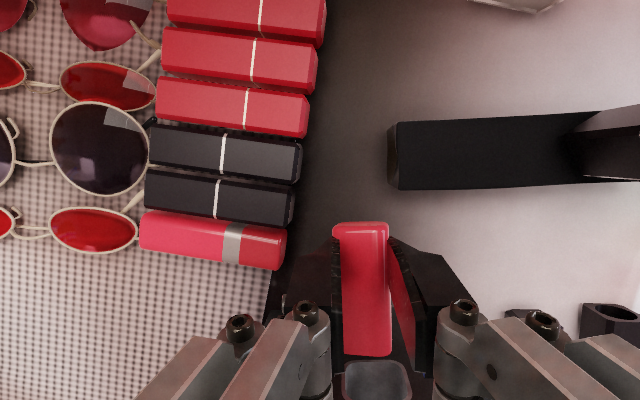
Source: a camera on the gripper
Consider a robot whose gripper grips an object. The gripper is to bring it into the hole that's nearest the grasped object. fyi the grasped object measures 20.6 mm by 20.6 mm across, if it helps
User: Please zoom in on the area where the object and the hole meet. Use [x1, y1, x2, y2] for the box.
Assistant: [180, 100, 480, 400]
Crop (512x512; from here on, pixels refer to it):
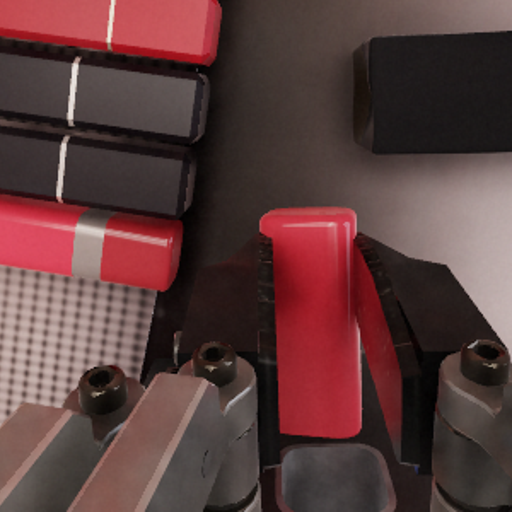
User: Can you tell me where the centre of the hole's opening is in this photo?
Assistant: (332, 478)
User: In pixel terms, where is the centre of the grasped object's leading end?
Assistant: (315, 413)
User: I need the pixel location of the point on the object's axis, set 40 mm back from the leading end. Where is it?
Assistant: (309, 237)
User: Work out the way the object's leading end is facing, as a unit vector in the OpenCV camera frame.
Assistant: [0.03, 1.00, 0.02]
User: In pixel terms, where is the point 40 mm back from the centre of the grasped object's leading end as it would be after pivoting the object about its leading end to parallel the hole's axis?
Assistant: (307, 241)
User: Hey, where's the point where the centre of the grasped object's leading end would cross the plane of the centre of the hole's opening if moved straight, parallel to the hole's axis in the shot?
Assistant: (318, 477)
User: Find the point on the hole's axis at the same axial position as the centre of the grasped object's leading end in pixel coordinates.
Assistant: (329, 414)
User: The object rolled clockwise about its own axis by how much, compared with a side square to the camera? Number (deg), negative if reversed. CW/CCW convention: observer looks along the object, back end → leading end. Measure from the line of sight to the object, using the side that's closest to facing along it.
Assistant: 6.3
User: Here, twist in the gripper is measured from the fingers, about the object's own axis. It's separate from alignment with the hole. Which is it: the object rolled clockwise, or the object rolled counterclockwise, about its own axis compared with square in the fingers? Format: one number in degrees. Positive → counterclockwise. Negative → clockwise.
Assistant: -10.3
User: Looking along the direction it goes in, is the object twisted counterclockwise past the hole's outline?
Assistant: No.
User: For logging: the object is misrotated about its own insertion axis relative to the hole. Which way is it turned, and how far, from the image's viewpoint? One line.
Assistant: clockwise 8.9 degrees
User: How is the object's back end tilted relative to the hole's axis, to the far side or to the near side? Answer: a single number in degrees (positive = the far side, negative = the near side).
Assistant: 5.9
